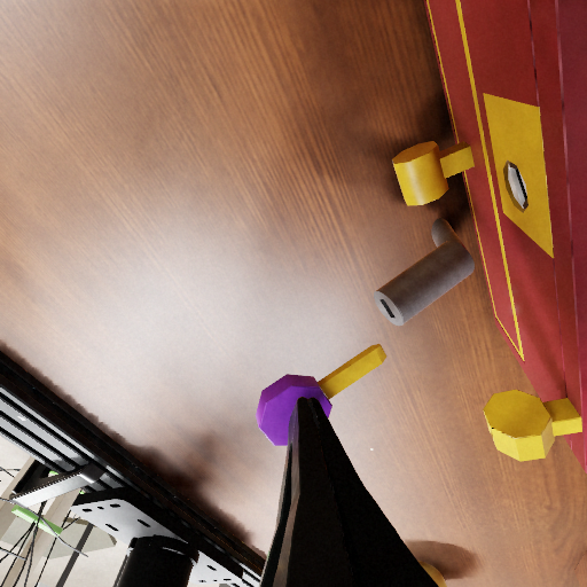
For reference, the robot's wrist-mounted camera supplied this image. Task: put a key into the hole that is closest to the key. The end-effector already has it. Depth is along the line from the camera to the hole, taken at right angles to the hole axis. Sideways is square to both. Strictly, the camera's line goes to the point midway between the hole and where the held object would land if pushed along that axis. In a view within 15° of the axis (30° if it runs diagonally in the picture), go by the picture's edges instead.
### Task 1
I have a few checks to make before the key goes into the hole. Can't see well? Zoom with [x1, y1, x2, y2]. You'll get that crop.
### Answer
[300, 250, 470, 420]
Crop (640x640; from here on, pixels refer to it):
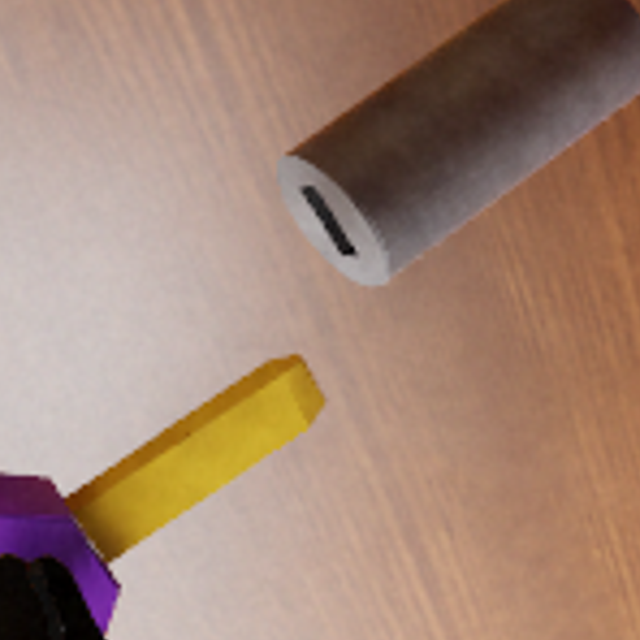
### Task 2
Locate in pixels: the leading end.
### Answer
[313, 377]
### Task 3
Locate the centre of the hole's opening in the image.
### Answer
[328, 221]
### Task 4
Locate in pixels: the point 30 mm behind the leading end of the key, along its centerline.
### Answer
[64, 546]
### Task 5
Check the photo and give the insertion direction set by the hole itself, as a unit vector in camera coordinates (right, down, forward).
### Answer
[0.82, -0.55, 0.17]
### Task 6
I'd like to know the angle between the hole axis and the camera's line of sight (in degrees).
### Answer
69°
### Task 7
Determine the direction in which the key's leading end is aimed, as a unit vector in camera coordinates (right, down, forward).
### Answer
[0.84, -0.55, 0.05]
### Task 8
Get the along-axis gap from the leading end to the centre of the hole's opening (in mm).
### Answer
13.7 mm
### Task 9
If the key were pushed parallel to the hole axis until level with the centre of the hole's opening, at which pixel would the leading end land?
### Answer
[416, 299]
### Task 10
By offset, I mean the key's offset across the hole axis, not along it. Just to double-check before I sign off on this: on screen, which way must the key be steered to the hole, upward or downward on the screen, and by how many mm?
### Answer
Upward, 11.7 mm
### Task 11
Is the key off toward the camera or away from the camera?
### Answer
toward the camera
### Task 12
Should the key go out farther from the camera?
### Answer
Yes
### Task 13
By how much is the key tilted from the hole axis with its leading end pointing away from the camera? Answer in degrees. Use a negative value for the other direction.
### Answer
-7
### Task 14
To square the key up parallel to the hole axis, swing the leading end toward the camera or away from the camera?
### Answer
away
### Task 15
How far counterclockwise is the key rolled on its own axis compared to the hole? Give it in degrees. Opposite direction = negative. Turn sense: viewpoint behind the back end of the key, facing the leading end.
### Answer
-21
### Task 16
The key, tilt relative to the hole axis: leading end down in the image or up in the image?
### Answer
down
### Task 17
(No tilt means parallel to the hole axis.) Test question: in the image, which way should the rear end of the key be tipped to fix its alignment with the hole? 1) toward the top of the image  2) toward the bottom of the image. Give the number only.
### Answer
2
